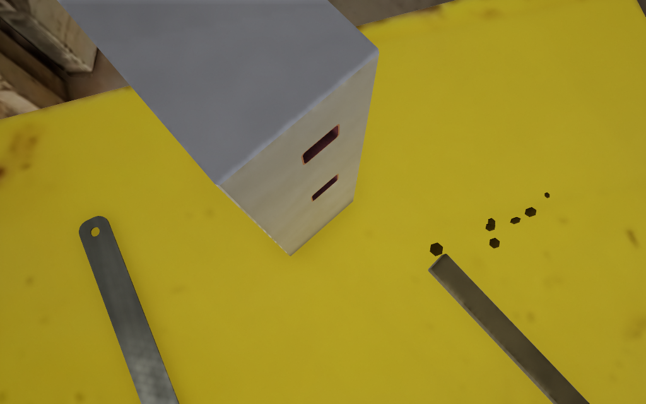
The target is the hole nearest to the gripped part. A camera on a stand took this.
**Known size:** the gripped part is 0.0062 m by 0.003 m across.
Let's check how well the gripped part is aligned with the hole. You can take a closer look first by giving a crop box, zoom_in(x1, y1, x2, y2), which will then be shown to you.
zoom_in(280, 70, 570, 360)
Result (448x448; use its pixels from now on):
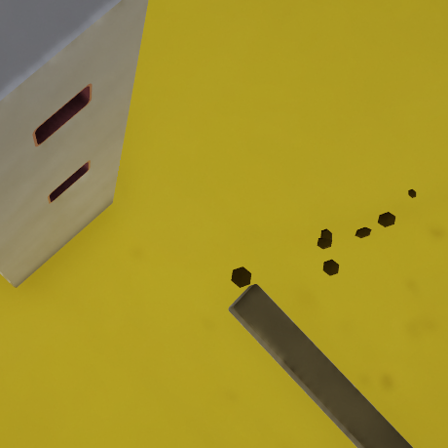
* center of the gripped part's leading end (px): [241, 295]
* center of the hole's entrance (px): [69, 182]
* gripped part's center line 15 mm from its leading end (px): [305, 363]
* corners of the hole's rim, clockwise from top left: [49, 194], [88, 160], [88, 170], [50, 202]
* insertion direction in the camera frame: [-0.66, -0.72, 0.19]
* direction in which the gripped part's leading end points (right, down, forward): [-0.68, -0.73, 0.11]
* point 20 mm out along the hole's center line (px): [144, 264]
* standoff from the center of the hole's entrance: 34.8 mm
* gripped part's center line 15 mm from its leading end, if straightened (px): [306, 364]
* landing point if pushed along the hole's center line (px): [101, 148]
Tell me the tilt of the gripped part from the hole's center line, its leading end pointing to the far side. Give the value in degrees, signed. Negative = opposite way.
-5
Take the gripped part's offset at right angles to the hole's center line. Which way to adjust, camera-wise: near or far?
Far.
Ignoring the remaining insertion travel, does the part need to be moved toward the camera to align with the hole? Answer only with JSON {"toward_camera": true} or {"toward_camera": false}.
{"toward_camera": false}
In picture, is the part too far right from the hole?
Yes
